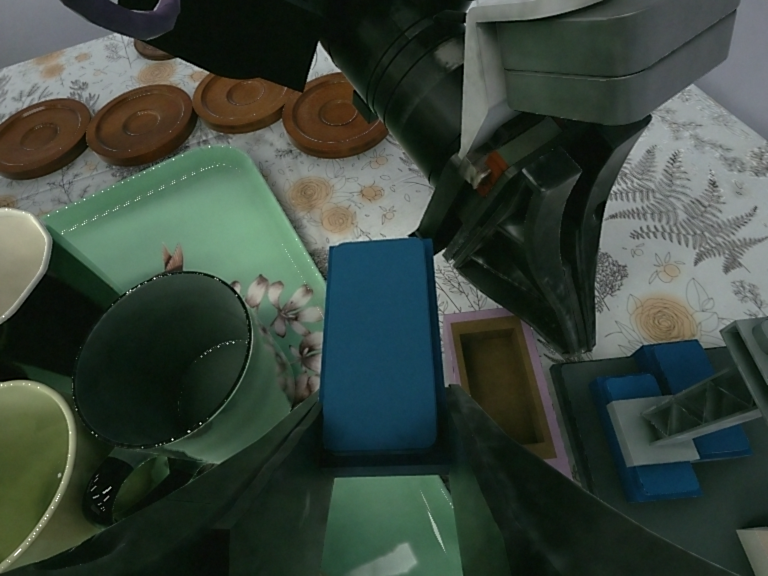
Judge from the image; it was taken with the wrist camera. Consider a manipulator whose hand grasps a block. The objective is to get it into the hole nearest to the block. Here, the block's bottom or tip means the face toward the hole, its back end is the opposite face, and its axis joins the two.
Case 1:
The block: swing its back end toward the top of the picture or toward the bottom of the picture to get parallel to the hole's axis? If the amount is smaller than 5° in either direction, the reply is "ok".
ok

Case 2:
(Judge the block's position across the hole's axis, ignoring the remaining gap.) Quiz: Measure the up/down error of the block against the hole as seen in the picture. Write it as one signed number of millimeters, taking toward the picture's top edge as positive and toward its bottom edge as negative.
-25.0 mm

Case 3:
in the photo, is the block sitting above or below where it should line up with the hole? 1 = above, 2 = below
2

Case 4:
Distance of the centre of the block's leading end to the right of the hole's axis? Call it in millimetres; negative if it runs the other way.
-52.5

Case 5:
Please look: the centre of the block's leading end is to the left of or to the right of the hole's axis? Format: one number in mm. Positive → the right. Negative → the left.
-52.5

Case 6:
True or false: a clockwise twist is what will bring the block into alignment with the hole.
False

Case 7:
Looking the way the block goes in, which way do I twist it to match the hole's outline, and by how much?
Counterclockwise, 4°
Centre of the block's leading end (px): [387, 363]
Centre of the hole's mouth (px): [498, 384]
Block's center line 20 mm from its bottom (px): [380, 336]
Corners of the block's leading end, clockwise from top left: [341, 278], [432, 272], [449, 475], [331, 478]
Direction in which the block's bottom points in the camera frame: [0.11, 0.51, 0.86]
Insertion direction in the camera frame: [0.10, 0.48, 0.87]
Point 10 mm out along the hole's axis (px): [501, 379]
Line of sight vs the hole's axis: 18°
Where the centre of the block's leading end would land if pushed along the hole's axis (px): [407, 432]
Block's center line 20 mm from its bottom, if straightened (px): [380, 338]
